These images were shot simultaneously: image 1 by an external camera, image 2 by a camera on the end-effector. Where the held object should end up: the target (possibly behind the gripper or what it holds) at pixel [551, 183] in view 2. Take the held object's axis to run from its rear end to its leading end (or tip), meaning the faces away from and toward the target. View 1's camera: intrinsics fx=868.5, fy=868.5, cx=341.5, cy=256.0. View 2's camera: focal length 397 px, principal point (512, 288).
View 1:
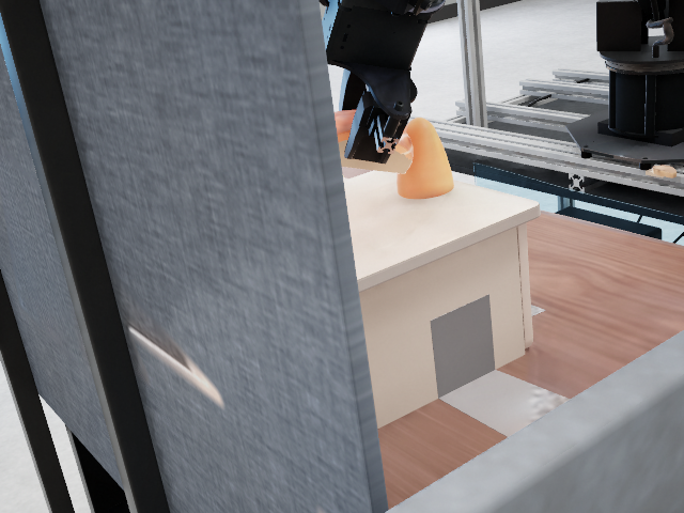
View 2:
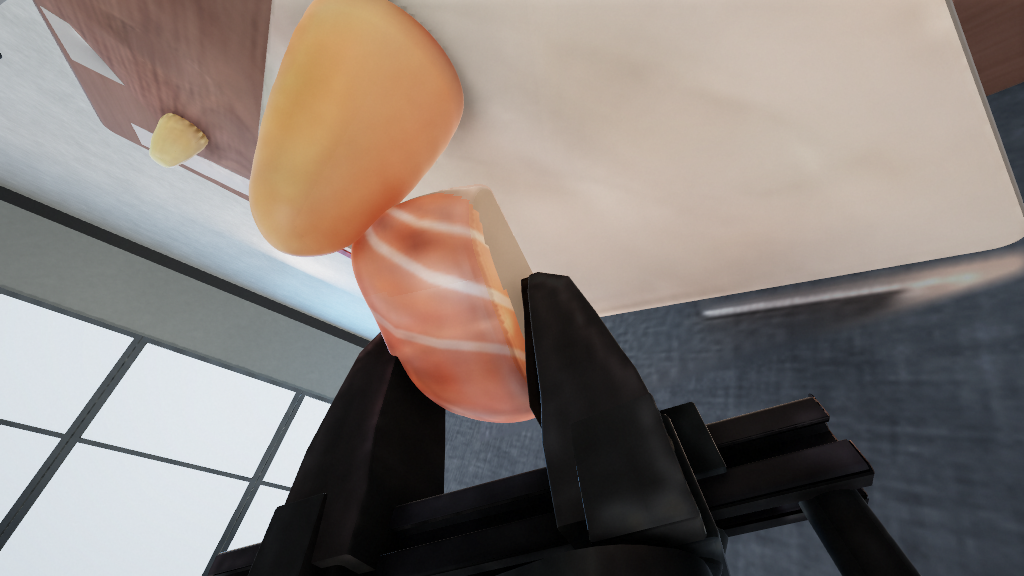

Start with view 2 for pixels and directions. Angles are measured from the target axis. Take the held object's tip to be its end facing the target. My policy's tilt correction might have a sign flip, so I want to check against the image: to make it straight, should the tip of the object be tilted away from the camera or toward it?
The tip should be tilted toward the camera.
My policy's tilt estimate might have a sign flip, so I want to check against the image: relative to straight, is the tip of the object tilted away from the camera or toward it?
The tip is tilted away from the camera.
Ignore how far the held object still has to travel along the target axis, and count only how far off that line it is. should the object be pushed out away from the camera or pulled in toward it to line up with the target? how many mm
pulled in toward the camera, 6 mm
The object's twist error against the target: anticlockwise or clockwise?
The twist error is clockwise.
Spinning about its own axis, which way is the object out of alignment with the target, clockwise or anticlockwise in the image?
It's out clockwise.
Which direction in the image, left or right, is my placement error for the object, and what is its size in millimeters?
Left, 9 mm
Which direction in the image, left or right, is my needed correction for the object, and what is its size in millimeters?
Right, 9 mm
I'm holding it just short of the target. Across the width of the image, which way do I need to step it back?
To the right.
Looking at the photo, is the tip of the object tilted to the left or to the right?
To the left.
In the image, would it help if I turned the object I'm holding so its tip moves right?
Yes
